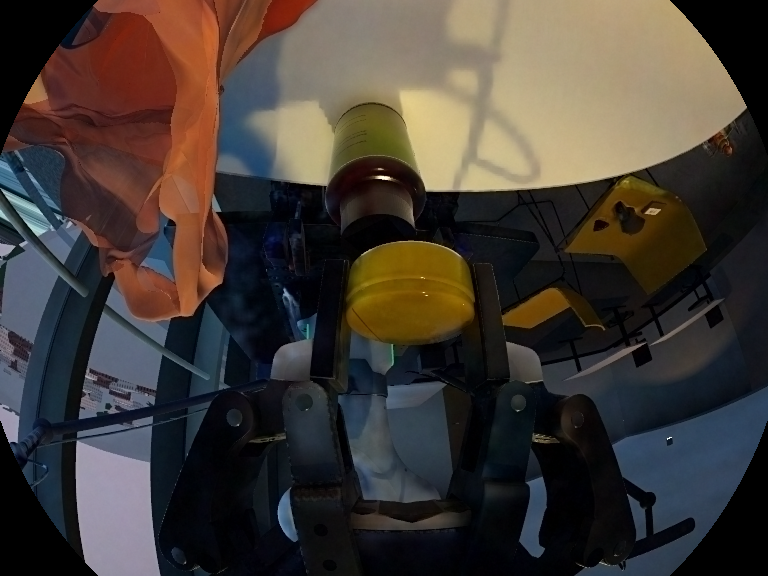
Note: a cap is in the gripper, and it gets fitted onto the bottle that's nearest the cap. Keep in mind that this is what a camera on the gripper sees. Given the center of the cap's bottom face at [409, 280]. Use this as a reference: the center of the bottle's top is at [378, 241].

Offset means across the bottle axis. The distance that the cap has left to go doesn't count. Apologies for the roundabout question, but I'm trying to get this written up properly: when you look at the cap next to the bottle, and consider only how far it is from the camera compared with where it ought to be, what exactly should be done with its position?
Move it farther from the camera
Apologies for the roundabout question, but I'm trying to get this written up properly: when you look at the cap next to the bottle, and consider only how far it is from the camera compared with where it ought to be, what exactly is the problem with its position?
It's too close to the camera
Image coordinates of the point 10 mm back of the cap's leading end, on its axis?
[410, 307]
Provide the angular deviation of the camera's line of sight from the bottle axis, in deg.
48
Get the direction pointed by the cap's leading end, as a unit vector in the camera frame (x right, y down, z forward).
[0.04, -0.86, 0.51]
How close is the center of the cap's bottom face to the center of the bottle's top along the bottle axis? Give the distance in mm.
28.7 mm
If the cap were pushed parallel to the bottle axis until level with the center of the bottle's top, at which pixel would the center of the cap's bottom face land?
[400, 219]
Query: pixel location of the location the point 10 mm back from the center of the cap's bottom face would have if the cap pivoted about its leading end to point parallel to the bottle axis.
[413, 306]
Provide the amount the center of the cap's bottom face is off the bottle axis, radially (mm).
15.5
